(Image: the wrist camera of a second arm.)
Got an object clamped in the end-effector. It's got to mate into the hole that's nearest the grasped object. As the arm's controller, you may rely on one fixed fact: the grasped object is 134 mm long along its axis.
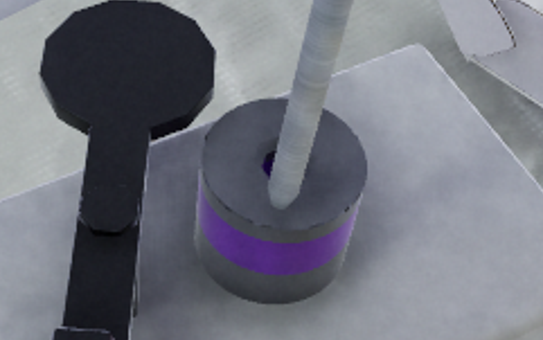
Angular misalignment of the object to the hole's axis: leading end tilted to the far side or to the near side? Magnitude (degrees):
0 degrees

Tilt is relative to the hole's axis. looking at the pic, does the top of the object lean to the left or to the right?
right

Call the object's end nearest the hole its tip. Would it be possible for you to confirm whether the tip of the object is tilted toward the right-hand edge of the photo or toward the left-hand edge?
It is tilted toward the left-hand edge.

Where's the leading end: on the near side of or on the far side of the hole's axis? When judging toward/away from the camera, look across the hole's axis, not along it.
near side

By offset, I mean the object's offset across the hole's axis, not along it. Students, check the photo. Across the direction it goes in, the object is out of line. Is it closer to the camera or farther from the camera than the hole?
Closer

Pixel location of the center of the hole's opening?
(284, 160)

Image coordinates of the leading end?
(279, 203)

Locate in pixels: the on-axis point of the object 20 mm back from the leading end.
(299, 126)

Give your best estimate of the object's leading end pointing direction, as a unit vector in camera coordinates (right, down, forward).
[-0.06, 0.54, 0.84]

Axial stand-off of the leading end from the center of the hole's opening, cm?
0.09 cm

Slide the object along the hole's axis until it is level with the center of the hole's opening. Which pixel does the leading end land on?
(279, 206)
